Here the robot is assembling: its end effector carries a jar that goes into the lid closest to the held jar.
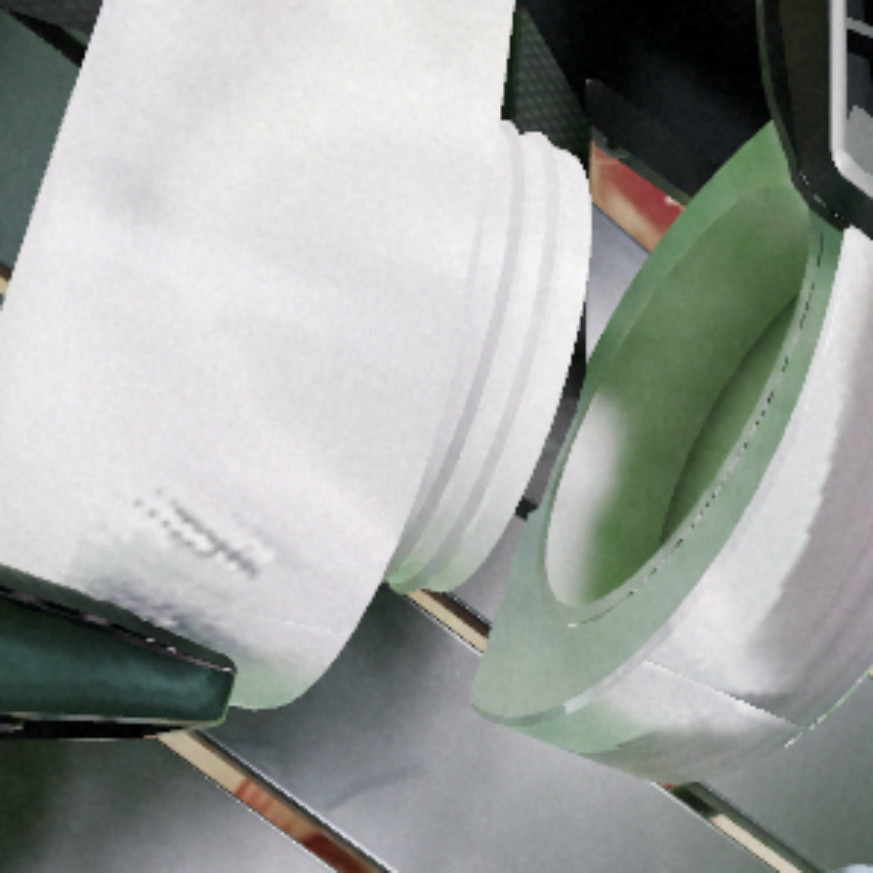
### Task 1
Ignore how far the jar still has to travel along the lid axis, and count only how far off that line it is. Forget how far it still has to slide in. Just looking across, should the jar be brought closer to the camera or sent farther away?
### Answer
closer
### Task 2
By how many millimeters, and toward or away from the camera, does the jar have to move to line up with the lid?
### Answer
2 mm toward the camera.
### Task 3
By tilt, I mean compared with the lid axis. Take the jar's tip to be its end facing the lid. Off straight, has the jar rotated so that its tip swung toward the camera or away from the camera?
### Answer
Away from the camera
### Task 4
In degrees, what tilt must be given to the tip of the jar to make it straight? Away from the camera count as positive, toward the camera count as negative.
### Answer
-5°
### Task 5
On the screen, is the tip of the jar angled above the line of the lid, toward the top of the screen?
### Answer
Yes
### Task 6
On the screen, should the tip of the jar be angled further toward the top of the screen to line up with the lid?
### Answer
No
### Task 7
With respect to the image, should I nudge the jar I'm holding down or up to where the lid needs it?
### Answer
up
